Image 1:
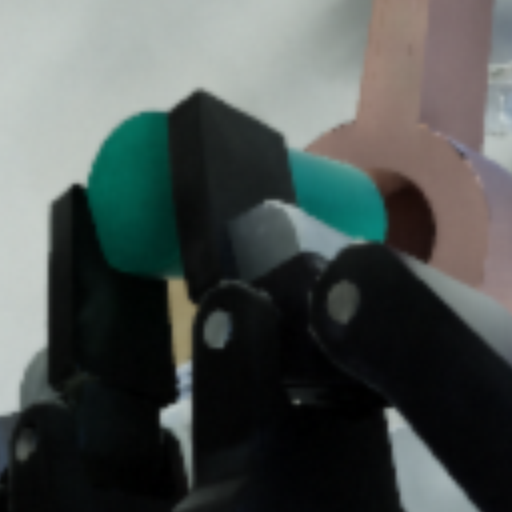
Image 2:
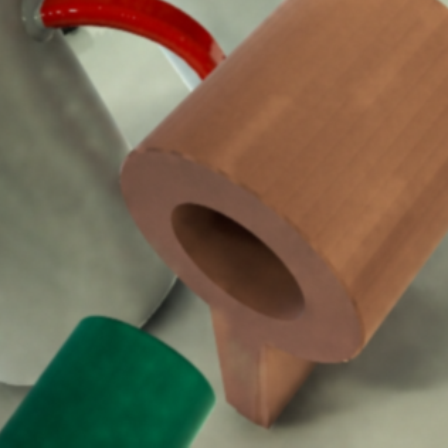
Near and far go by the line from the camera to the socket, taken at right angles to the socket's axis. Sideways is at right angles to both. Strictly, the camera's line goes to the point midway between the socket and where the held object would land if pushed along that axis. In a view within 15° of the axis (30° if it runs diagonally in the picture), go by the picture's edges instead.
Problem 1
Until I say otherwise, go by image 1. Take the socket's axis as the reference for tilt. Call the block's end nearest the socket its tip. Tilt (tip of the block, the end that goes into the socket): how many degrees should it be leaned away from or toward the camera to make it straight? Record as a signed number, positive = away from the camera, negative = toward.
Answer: 7°
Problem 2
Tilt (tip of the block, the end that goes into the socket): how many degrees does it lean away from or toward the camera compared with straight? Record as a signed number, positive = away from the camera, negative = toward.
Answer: -7°
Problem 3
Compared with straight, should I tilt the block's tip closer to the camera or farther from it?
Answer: Farther from the camera.
